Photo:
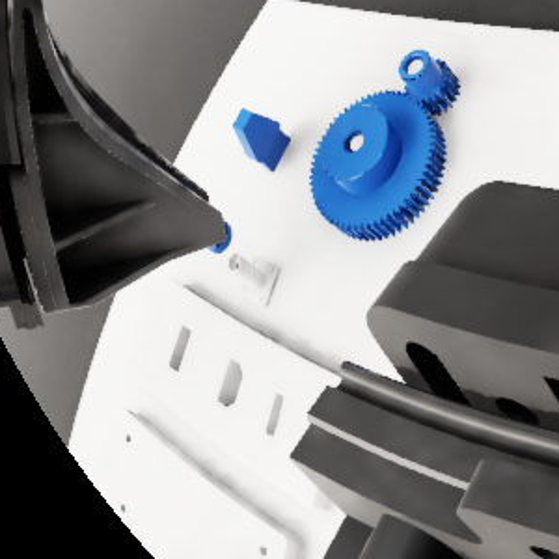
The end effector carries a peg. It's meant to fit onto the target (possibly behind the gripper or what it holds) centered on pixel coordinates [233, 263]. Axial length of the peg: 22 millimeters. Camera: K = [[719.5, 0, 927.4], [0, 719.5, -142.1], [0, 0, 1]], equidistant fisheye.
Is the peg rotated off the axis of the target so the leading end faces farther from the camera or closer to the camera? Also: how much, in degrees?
1.1 degrees farther
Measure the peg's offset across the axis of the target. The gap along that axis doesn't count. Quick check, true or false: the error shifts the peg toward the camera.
False
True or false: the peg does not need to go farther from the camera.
True
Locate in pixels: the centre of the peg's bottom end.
(220, 238)
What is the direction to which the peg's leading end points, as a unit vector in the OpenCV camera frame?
[0.00, 0.82, 0.57]
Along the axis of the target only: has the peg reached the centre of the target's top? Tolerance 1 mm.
No
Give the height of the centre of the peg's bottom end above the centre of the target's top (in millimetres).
5.0
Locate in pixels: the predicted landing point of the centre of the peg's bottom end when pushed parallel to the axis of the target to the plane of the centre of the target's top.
(229, 245)
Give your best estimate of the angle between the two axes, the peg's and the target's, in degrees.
3.8
